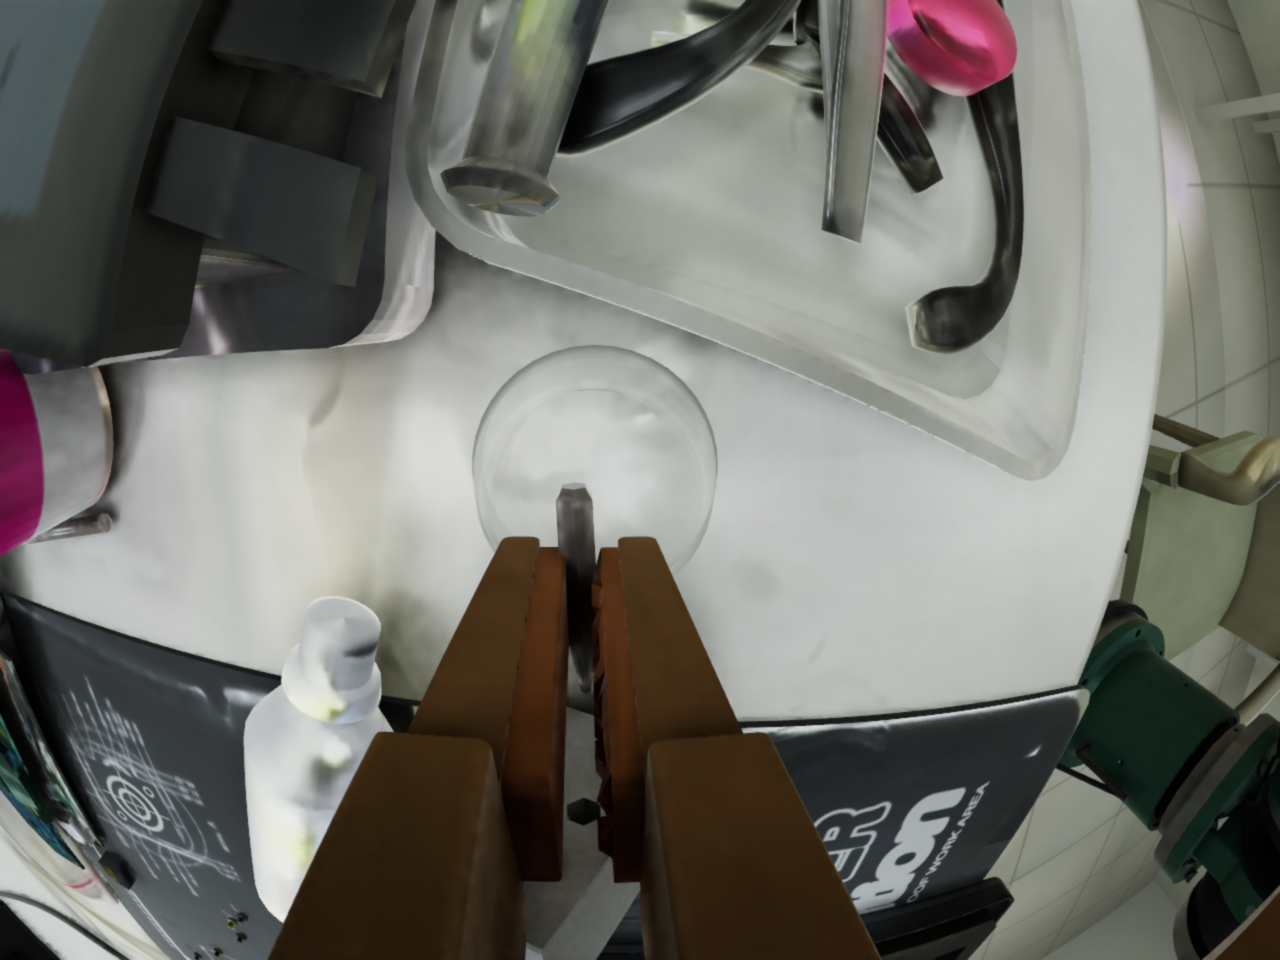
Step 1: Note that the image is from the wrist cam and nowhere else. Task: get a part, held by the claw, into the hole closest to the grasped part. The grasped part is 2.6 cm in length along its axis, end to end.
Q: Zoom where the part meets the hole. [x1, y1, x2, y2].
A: [400, 340, 920, 860]
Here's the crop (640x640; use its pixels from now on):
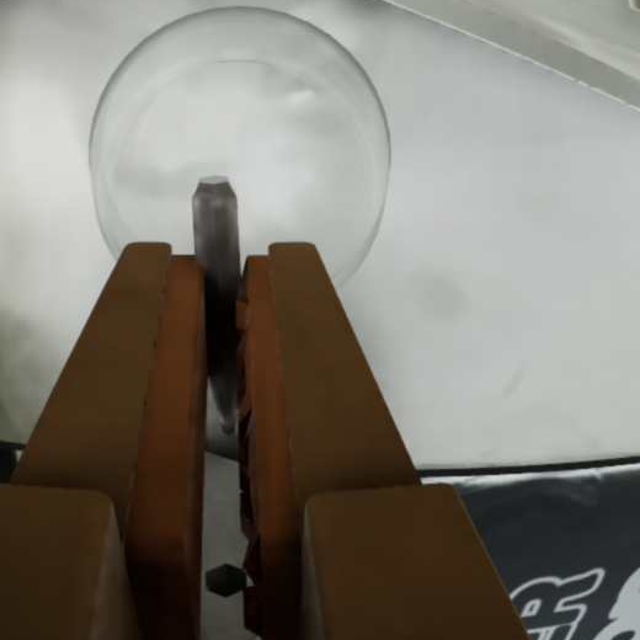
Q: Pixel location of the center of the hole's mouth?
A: (225, 580)
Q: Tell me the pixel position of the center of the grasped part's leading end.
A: (229, 430)
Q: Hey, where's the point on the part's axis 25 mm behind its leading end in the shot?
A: (214, 193)
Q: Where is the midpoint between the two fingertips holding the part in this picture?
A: (221, 308)
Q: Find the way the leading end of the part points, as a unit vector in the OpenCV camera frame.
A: [0.01, 0.96, 0.26]
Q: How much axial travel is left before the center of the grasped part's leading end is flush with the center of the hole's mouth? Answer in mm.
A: 23.1 mm
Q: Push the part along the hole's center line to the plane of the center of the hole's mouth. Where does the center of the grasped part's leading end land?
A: (239, 579)
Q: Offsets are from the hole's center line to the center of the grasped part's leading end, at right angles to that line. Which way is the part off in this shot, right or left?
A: It's off to the right.
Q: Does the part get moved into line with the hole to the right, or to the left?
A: left
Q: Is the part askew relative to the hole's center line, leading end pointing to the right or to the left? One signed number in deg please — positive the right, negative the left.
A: +1
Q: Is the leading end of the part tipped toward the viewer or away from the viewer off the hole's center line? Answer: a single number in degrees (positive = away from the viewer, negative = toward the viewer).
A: 0
